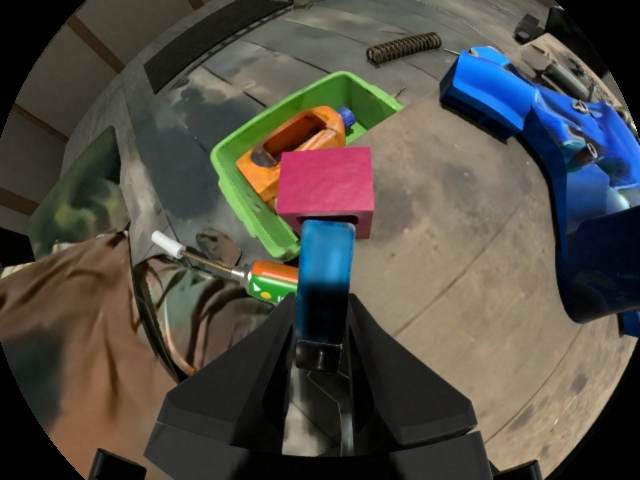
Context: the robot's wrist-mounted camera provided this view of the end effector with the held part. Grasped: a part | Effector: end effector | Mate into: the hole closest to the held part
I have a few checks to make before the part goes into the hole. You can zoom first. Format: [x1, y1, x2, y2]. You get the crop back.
[180, 140, 460, 420]
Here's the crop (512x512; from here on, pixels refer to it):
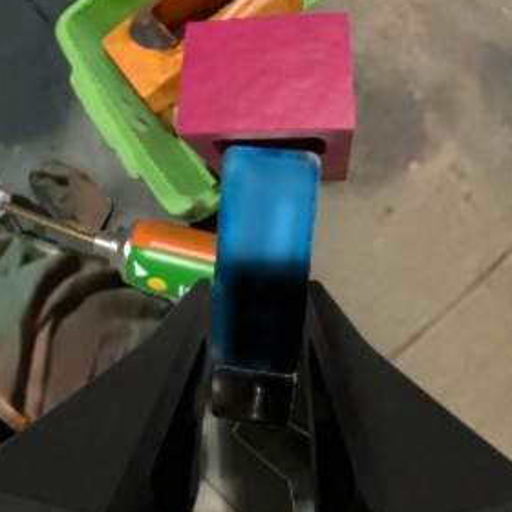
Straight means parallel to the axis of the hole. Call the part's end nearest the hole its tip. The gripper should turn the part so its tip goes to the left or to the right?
So the tip goes to the left.
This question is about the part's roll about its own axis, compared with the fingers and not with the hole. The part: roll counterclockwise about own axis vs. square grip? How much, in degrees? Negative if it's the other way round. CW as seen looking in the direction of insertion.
8
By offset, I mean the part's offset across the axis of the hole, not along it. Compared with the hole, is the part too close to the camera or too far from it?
Too close
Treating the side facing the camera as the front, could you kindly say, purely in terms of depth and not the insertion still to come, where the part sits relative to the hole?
In front of it
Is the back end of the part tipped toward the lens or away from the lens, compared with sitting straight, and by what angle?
Away from the lens, 13°
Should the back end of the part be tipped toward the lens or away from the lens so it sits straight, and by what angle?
Toward the lens, 13°
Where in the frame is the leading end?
(273, 149)
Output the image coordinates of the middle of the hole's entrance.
(270, 147)
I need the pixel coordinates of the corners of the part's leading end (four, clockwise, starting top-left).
(224, 144), (320, 151), (320, 154), (232, 147)
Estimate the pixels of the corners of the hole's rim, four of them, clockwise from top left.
(207, 140), (326, 137), (326, 155), (223, 157)
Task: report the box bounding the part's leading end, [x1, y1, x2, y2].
[224, 144, 320, 154]
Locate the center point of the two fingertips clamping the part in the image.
(258, 296)
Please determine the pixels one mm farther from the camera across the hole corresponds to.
1.1
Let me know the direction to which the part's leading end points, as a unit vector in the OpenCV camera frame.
[0.09, -1.00, -0.01]
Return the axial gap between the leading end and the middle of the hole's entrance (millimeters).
2 mm
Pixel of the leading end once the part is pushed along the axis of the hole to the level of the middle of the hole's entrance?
(273, 143)
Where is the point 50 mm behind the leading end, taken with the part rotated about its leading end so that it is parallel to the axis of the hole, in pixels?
(269, 345)
